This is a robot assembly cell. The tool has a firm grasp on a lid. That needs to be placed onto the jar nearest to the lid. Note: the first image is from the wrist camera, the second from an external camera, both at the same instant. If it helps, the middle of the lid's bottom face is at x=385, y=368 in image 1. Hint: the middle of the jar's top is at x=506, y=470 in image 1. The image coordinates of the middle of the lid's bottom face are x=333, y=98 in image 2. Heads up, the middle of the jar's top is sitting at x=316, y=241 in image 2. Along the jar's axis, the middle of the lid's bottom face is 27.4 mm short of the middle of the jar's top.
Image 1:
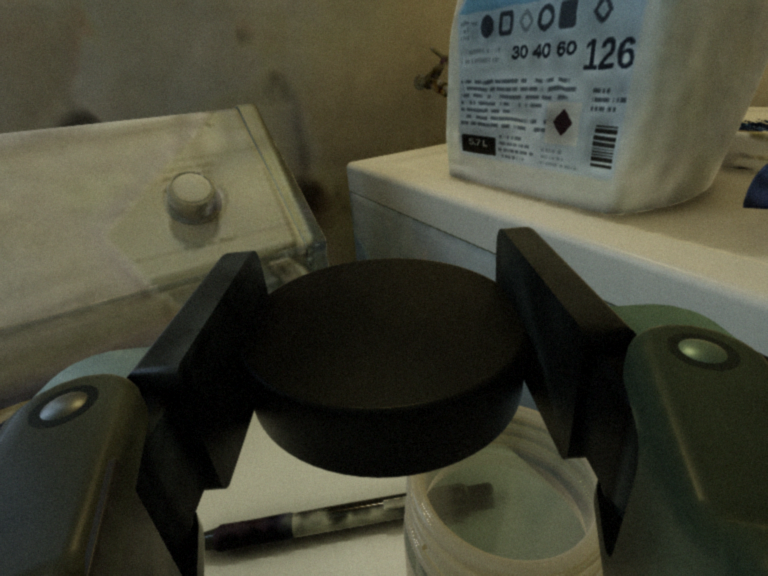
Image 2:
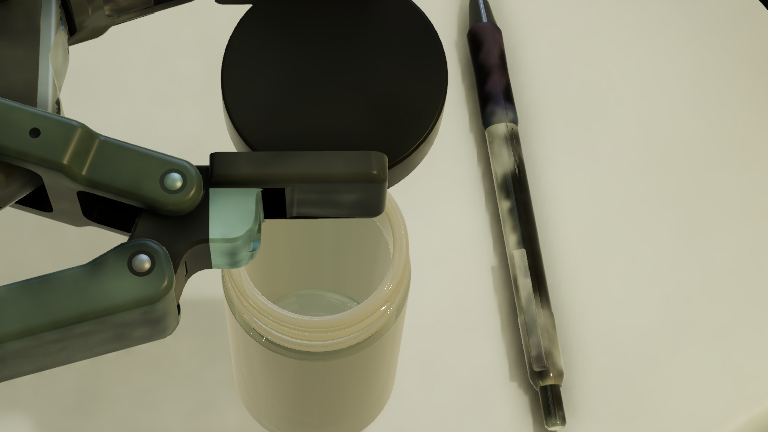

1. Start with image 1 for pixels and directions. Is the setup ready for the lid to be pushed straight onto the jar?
Not yet. Move the lid 24.7 mm to the right. Then slide it straight on.
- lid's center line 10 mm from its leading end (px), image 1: x=382, y=326
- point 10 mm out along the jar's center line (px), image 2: x=316, y=225
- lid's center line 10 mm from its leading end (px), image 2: x=334, y=79
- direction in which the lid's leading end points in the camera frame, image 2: [-0.04, 0.35, 0.93]
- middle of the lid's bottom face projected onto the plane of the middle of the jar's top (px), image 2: x=332, y=146
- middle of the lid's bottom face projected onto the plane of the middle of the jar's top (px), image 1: x=394, y=463

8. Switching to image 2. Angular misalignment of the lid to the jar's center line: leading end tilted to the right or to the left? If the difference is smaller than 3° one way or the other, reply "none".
none

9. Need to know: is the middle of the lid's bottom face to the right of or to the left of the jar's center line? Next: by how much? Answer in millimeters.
3.2 mm right

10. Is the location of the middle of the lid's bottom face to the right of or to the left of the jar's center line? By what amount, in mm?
3.2 mm right
